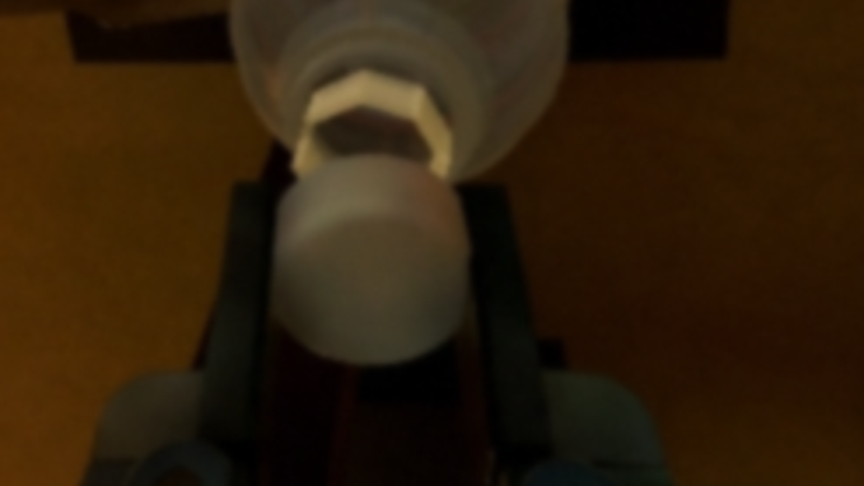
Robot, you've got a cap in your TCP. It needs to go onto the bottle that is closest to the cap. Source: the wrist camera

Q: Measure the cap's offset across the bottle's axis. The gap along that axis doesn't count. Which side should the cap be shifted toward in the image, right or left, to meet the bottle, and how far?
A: Left, 1.9 mm

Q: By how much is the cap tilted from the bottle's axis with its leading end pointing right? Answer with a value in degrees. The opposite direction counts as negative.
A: -8

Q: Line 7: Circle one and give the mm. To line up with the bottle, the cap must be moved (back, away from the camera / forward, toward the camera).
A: Forward, toward the camera, 8.5 mm

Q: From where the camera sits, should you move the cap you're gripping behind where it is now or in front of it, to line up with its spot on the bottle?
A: In front

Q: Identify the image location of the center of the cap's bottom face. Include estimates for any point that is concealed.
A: (370, 235)

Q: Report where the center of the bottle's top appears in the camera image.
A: (369, 164)

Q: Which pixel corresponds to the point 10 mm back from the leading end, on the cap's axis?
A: (372, 288)

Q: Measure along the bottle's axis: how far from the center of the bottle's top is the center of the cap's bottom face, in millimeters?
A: 4.6 mm

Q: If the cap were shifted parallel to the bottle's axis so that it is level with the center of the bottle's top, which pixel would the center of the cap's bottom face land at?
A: (373, 215)

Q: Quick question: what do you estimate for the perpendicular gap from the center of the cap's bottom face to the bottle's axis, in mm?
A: 8.7

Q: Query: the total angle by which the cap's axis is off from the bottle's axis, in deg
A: 8
